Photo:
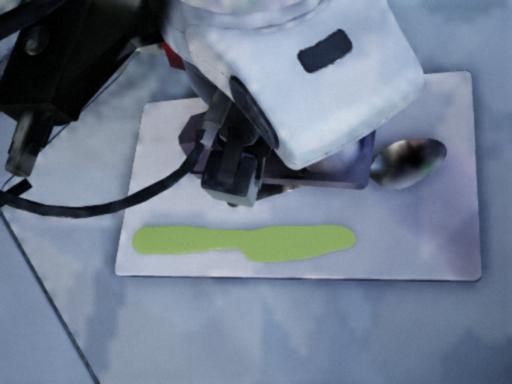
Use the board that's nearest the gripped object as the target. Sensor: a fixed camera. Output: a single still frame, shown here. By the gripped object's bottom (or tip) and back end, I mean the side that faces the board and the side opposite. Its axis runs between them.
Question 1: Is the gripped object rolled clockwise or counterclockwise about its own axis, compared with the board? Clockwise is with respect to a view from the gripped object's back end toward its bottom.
clockwise
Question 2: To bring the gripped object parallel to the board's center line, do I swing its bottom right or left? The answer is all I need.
left
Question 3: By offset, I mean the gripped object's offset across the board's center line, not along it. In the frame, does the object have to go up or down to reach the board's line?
It has to go down in the frame.
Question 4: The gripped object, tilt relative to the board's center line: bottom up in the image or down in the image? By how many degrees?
down, 3°
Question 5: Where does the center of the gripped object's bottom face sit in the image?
(281, 148)
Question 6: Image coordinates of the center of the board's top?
(283, 175)
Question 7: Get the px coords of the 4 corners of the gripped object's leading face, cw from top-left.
(212, 114), (382, 110), (366, 189), (192, 180)
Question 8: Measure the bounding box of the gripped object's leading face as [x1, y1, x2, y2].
[192, 110, 382, 189]
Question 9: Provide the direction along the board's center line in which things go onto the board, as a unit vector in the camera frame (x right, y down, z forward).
[0.34, 0.36, 0.87]
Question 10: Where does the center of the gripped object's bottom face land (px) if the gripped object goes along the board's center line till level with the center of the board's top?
(289, 159)
